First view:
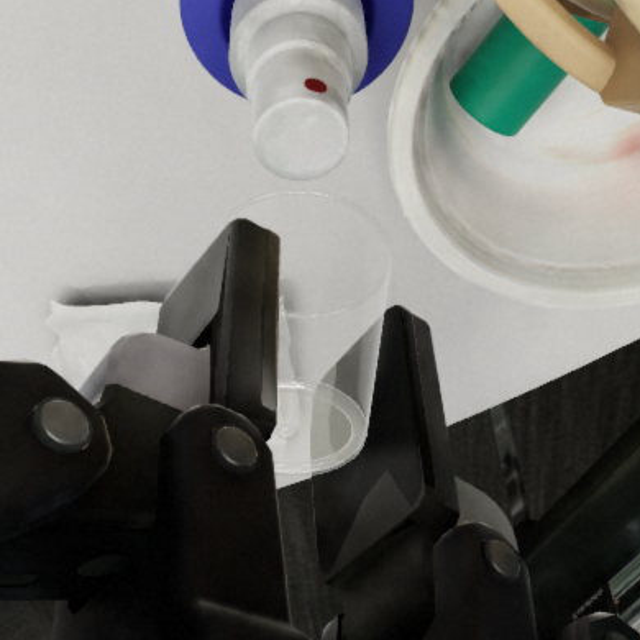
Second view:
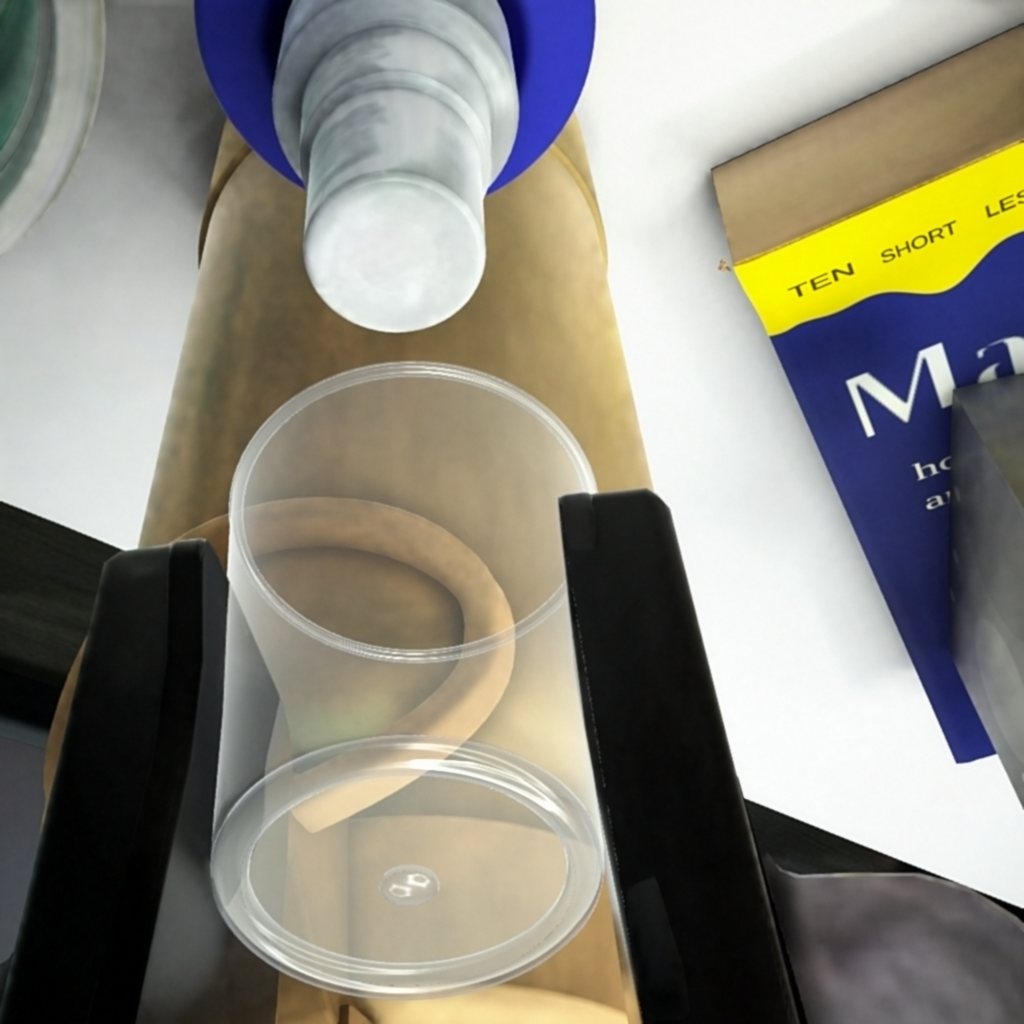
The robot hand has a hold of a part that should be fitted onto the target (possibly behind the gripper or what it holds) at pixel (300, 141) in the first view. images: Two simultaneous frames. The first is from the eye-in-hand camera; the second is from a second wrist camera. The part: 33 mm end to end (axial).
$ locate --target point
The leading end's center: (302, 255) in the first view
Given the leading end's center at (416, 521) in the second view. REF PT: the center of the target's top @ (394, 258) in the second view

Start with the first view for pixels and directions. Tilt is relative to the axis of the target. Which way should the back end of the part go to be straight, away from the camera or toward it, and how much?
Toward the camera, 6 degrees.

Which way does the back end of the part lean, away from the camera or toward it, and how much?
Away from the camera, 6 degrees.

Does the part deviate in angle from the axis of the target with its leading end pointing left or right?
Right

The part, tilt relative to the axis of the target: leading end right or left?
Right

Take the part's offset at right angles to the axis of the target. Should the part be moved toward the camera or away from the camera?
away from the camera
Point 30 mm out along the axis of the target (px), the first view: (304, 245)
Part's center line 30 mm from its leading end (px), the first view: (288, 414)
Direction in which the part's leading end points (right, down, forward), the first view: [0.05, -0.74, 0.67]
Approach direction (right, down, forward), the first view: [-0.03, -0.67, 0.75]
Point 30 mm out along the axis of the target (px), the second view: (392, 466)
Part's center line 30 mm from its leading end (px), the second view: (410, 842)
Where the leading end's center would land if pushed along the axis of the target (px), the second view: (413, 268)
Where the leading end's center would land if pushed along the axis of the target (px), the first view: (298, 132)

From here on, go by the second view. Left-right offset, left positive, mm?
-1.8 mm

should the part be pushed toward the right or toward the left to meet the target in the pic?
toward the left

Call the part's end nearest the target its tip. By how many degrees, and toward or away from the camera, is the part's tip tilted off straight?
8 degrees, away from the camera.
